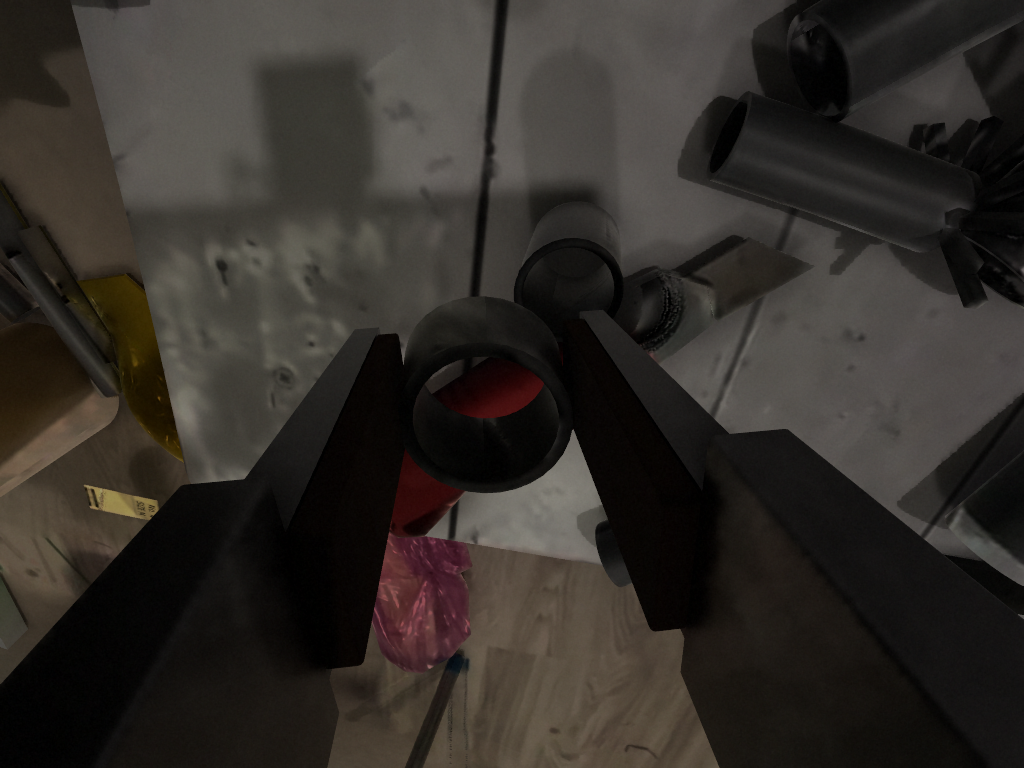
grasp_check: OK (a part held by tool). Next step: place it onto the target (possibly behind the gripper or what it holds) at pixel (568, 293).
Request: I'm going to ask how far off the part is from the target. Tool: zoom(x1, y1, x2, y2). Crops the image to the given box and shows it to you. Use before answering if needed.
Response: zoom(290, 150, 670, 530)
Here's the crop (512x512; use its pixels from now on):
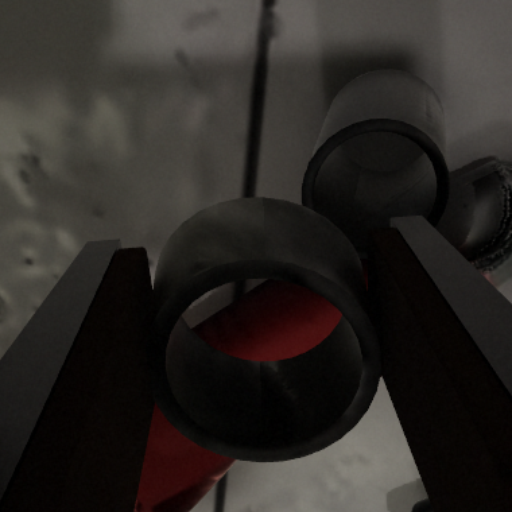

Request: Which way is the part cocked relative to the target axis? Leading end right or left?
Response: Left

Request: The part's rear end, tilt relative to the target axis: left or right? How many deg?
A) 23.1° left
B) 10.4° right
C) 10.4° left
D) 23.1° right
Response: B

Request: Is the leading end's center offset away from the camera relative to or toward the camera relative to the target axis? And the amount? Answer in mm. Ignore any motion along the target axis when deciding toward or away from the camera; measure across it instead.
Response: Away, 2.1 mm

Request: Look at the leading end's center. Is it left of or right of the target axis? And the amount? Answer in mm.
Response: Left, 13.9 mm

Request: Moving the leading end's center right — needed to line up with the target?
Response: Yes
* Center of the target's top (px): x=374, y=193
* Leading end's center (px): x=261, y=288
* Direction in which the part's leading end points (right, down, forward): [-0.08, -0.50, 0.86]
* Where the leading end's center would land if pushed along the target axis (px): x=293, y=190
